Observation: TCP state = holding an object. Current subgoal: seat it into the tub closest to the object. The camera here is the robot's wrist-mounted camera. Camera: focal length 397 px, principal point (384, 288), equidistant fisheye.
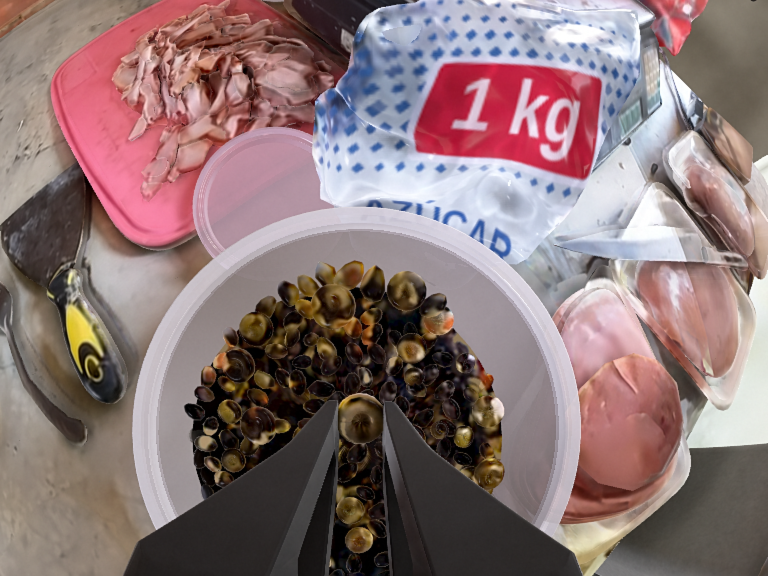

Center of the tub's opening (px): (366, 433)
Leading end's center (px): (358, 414)
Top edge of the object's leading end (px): (360, 391)
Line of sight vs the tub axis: 5°
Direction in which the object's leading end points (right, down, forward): [-0.21, -0.05, 0.98]
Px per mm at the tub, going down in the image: 2.5

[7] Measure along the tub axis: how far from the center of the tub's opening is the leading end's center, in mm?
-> Unclear when looking along the axis: roughly 31 to 47 mm. A look from the side would settle it.
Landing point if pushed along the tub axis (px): (352, 416)

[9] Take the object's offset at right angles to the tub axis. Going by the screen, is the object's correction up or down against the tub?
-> The correction is down on the screen.

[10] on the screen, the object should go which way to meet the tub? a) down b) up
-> a

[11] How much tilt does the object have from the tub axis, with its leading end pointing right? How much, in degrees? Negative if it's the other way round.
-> -5

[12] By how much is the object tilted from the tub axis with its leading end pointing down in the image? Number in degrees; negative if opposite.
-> -21

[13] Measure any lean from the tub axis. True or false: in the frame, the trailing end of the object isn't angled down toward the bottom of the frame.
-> False

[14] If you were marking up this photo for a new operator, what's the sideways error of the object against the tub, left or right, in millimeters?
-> Left, 5 mm

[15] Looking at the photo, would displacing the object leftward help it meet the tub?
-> No
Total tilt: 22°
